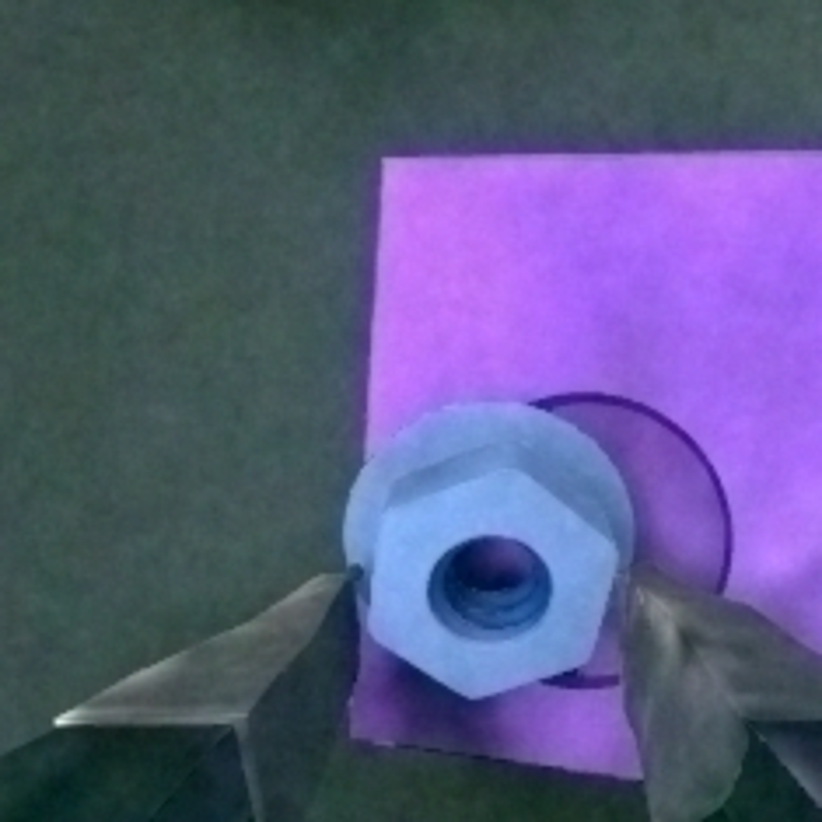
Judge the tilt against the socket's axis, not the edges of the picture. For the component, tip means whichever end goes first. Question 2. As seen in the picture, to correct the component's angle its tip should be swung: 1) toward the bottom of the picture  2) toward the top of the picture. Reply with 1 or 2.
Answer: 1
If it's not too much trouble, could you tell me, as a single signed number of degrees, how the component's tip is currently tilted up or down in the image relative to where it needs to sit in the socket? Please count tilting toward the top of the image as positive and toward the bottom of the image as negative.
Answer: +24°
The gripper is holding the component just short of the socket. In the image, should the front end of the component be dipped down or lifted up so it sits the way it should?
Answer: down
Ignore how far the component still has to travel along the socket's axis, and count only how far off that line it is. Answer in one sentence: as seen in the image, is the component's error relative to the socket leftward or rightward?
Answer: Its error is leftward.
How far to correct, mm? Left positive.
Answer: -10 mm
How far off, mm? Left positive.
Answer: 10 mm
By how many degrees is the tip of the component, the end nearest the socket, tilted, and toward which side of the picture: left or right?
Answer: 12° to the left
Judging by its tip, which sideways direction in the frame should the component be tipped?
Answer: Right
